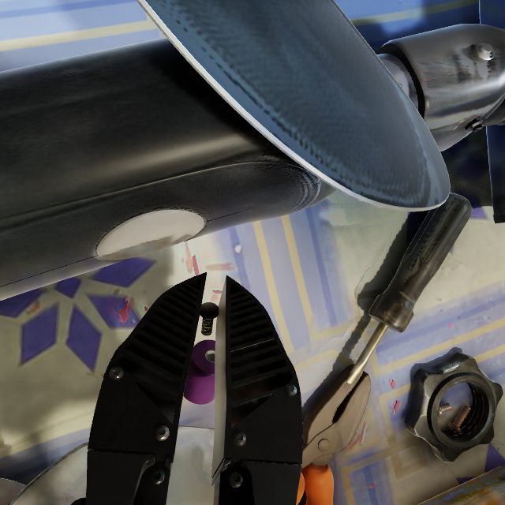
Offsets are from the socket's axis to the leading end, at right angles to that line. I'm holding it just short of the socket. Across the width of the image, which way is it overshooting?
To the left.
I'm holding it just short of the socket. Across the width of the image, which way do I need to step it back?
To the right.
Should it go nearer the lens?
No
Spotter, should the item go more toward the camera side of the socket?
No
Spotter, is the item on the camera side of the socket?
Yes
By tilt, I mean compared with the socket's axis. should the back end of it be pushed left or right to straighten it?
right
